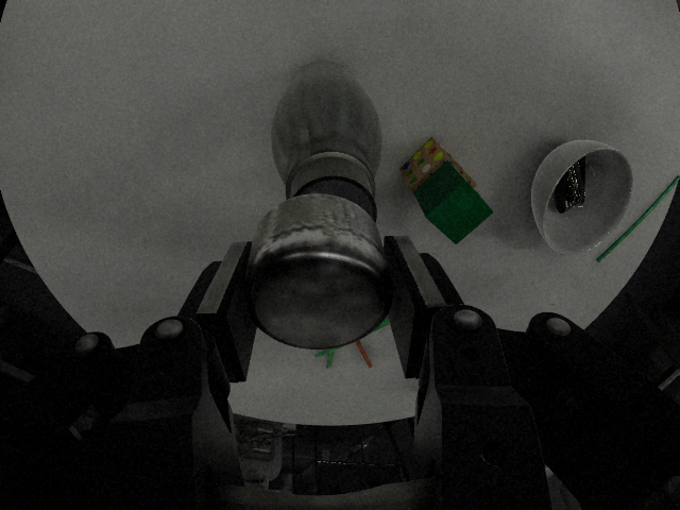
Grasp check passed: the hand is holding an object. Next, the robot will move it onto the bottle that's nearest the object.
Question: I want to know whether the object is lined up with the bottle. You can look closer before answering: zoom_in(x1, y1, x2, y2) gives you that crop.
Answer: zoom_in(250, 140, 450, 340)
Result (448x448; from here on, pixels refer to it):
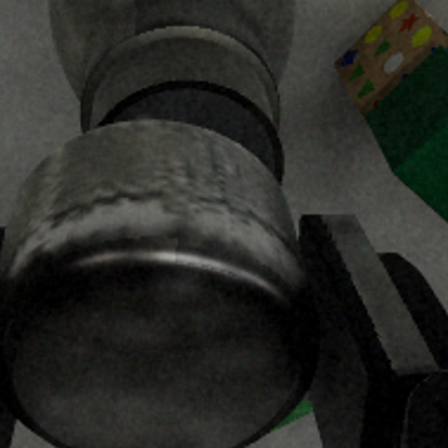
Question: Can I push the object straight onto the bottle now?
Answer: Not yet. Move the object 0.0056 m right. Then push it straight on.
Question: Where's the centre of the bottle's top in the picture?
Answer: [184, 172]
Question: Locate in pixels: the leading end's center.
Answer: [150, 239]
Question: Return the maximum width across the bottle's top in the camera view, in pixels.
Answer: 199
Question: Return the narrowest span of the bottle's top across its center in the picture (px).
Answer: 170
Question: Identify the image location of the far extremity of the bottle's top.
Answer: [187, 252]
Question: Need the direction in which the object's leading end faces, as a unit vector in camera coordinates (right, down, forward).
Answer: [-0.07, -0.63, 0.77]
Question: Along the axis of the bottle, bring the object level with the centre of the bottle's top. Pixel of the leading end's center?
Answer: [149, 169]
